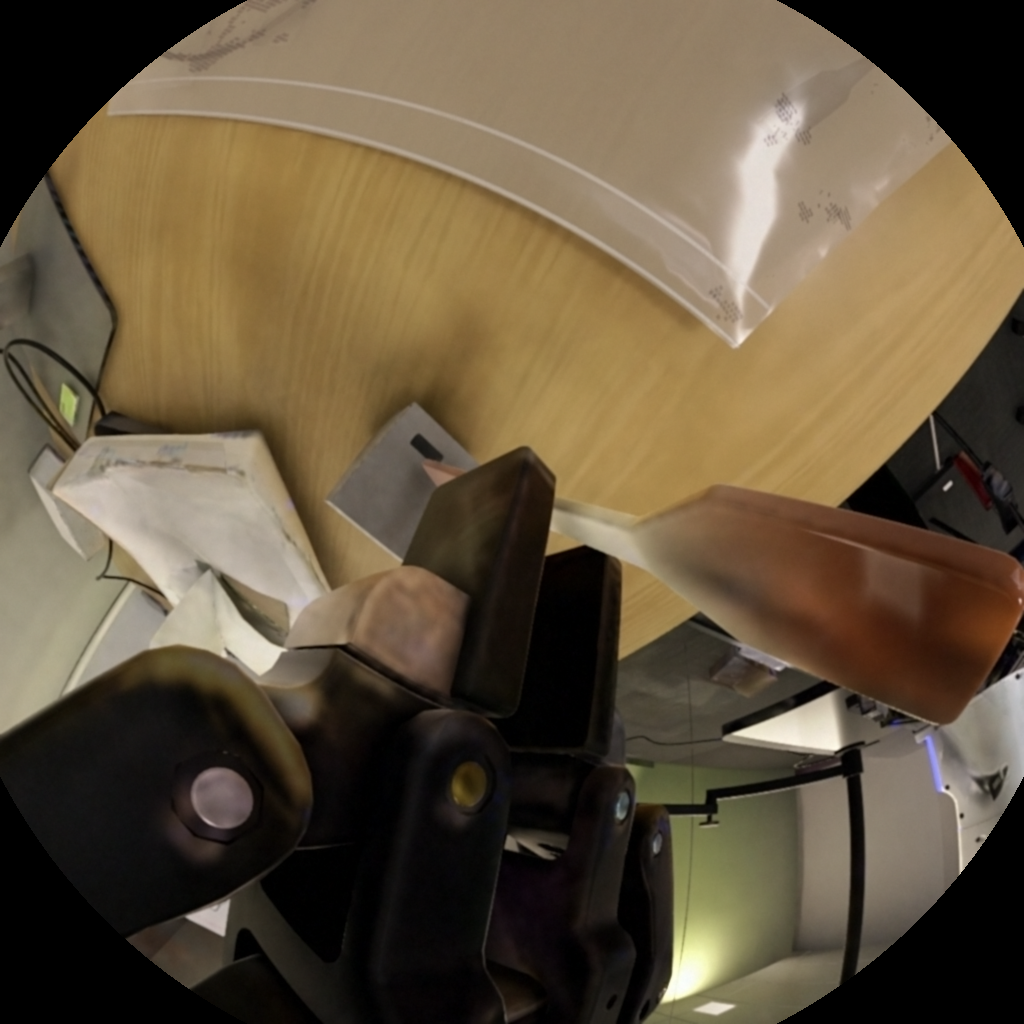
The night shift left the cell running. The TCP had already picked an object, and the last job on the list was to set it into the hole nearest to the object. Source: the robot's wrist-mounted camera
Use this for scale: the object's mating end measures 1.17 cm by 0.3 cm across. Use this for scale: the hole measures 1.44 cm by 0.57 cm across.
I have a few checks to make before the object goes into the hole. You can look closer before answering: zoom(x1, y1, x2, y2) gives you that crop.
zoom(360, 400, 490, 530)
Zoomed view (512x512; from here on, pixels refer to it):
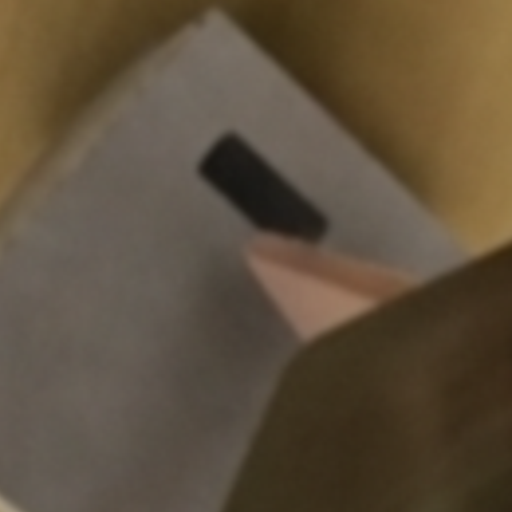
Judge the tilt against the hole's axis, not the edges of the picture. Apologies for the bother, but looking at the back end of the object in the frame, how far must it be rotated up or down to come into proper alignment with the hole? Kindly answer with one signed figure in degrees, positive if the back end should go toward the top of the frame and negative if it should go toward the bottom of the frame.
+7°
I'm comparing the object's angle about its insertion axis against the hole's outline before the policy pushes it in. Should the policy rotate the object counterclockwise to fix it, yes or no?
Yes.
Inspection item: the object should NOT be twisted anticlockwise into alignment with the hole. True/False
False
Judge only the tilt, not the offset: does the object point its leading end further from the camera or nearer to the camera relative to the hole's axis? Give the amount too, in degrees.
Further, 6°
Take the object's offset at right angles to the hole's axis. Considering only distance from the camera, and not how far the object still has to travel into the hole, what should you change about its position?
Move it farther from the camera
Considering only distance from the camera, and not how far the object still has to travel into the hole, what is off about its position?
It is too close to the camera
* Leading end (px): (284, 288)
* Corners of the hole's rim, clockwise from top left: (229, 125), (334, 224), (299, 267), (192, 168)
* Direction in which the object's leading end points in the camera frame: [-0.45, -0.18, 0.88]
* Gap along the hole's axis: 8 mm
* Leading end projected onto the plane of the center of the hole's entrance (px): (256, 292)
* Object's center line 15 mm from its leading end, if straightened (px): (343, 280)
